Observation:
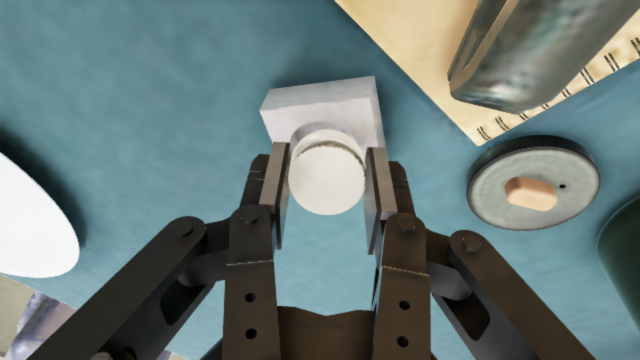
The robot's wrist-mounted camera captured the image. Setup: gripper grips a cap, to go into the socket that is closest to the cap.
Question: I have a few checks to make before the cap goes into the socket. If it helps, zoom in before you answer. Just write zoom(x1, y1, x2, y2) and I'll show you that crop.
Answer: zoom(250, 70, 430, 250)
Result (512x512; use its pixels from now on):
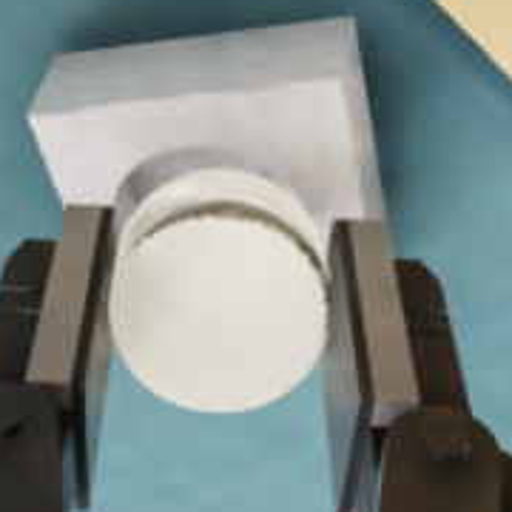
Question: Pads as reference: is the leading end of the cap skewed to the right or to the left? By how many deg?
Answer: 0 degrees
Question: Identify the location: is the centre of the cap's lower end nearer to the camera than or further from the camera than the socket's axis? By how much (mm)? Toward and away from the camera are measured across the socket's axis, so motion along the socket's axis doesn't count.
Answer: 8.7 mm nearer
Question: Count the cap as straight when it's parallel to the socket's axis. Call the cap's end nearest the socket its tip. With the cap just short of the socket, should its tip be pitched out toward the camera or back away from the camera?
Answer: Out toward the camera
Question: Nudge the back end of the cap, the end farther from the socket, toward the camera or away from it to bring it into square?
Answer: Away from it
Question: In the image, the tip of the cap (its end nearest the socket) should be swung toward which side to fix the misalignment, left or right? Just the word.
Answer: right
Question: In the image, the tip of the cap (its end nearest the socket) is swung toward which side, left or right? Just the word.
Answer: left
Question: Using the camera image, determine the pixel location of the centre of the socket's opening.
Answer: (210, 228)
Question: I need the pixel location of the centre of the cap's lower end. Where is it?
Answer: (219, 265)
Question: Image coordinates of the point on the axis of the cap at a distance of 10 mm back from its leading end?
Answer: (220, 291)
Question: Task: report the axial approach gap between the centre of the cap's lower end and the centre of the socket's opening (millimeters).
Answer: 17.5
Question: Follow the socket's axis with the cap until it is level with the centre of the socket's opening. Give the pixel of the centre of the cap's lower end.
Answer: (237, 193)
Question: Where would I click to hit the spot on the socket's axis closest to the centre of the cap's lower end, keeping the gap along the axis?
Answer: (191, 300)
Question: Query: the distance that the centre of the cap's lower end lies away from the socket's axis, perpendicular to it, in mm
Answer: 9.1
